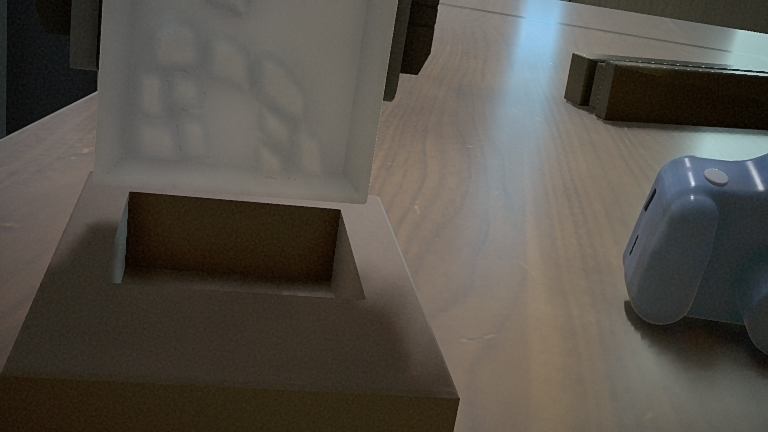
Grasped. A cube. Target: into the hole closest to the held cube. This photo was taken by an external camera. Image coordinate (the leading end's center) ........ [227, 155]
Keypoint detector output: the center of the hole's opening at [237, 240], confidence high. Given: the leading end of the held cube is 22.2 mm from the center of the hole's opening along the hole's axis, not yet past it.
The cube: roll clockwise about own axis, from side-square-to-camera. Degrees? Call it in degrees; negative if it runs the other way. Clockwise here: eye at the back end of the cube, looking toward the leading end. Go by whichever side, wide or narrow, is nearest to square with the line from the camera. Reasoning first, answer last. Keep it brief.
Across its leading end, its midline runs from [102, 144] to [345, 165]
Square to the camera, that would run from [103, 141] to [346, 168]
So it's rolled about 5° anticlockwise
So: -5
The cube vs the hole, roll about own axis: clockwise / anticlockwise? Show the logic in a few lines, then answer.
Across its leading end, its midline runs from [102, 144] to [345, 165]
Matched to the hole, that would run from [102, 142] to [346, 167]
So it's rolled about 3° anticlockwise
So: anticlockwise
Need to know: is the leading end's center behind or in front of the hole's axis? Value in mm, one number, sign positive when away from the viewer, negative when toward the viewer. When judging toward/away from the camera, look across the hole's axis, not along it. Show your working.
Leading end at [227, 155], hole at [237, 240]
Gap along the axis ≈ 22.2 mm
Pushed straight in, it lands at [219, 247]
Its miss has a component of 8.6 px toward the viewer
Scale that way ≈ 1.68 px/mm
Offset = 8.6 / 1.68 = 5.1 mm
So: -5.1
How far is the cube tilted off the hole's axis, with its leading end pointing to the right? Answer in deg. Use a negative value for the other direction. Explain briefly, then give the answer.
Leading end at [227, 155]
30 mm back along its center line: [241, 18]
If it were straight, that would be at [240, 19]
The difference has a component of 1.4 px to the right
At about 4.84 px/mm, that's 1.4 / 4.84 = 0.3 mm
Its back end leans asin(0.3 / 30) = 1° that way, so its leading end points to the left
So: -1
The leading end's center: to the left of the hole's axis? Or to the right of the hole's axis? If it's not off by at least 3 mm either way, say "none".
left
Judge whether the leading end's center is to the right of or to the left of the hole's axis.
left
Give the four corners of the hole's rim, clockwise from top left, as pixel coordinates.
[129, 191], [340, 209], [366, 300], [101, 282]
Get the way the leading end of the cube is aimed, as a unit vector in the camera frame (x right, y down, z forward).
[-0.15, 0.93, 0.33]
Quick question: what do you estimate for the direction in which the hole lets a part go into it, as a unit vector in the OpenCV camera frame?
[-0.14, 0.93, 0.34]
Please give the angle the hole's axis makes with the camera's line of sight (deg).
67°
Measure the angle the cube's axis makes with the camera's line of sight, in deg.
73°
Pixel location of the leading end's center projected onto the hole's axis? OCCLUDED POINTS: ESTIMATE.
[246, 150]
